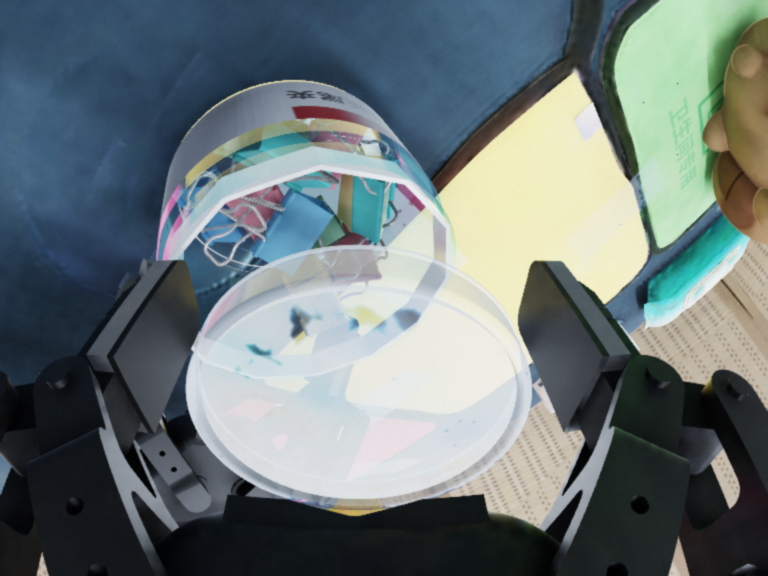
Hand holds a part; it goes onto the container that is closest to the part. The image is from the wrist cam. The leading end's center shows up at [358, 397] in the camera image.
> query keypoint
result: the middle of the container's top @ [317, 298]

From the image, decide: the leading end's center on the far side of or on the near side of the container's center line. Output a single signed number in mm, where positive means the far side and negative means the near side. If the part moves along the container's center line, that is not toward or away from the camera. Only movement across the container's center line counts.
16.7
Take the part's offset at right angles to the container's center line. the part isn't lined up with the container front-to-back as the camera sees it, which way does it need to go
forward, toward the camera
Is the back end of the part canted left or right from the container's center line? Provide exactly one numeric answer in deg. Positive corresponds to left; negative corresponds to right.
14
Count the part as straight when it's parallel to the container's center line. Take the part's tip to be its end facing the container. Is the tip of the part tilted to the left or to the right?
The tip is tilted to the right.
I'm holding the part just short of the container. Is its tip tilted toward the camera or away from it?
Away from the camera.
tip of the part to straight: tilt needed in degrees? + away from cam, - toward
-20°
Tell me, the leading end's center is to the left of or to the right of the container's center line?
Right
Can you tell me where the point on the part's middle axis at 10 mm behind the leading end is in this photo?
[359, 421]
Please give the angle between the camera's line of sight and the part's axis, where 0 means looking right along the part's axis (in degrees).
47 degrees
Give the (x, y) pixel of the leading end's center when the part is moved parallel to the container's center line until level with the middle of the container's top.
[334, 325]
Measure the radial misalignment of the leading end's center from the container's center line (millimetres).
16.9 mm
